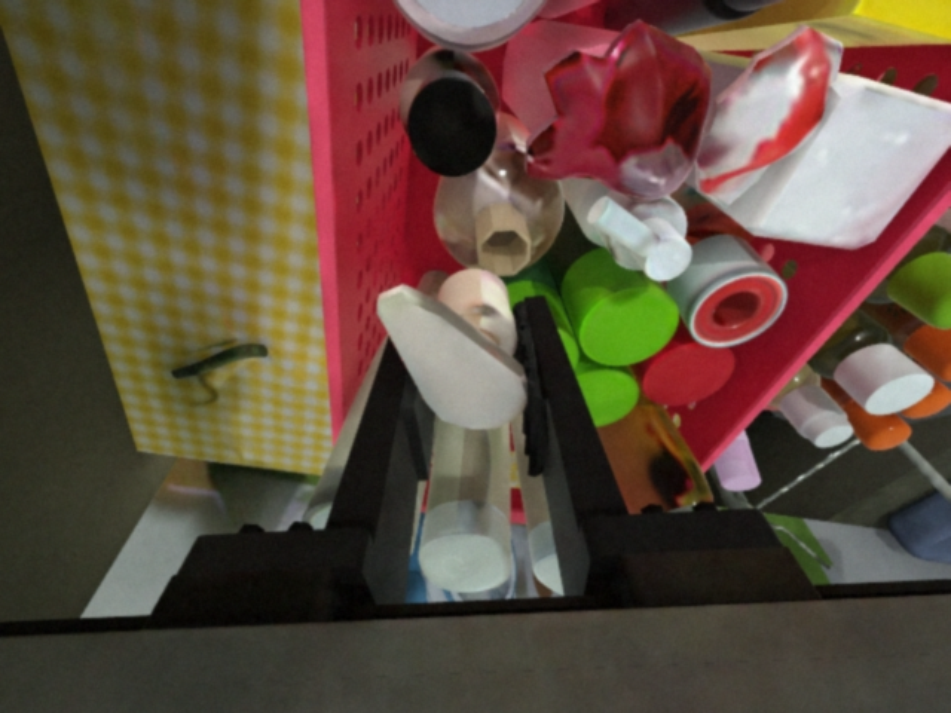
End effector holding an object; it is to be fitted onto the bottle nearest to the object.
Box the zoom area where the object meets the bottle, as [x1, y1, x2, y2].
[290, 190, 600, 500]
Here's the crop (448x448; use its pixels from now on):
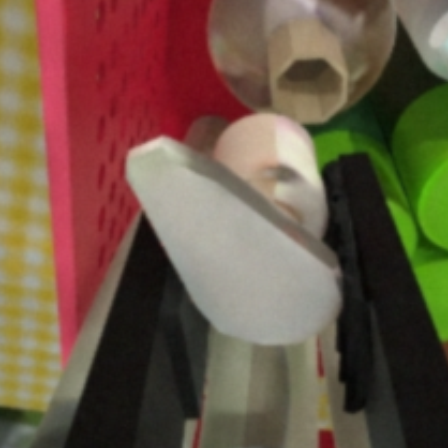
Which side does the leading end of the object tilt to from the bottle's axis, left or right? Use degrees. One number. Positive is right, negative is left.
0
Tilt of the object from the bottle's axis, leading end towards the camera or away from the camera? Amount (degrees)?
0°
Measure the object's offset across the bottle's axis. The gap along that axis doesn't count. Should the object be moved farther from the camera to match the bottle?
No
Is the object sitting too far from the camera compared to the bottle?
Yes
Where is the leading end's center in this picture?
(264, 158)
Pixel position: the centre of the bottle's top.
(309, 89)
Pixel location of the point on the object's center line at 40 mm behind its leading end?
(273, 280)
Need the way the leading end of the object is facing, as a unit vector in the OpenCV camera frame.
[-0.04, -0.66, 0.75]
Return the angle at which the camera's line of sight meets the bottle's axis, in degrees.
27°
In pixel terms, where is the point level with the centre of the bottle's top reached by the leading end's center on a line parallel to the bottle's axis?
(262, 122)
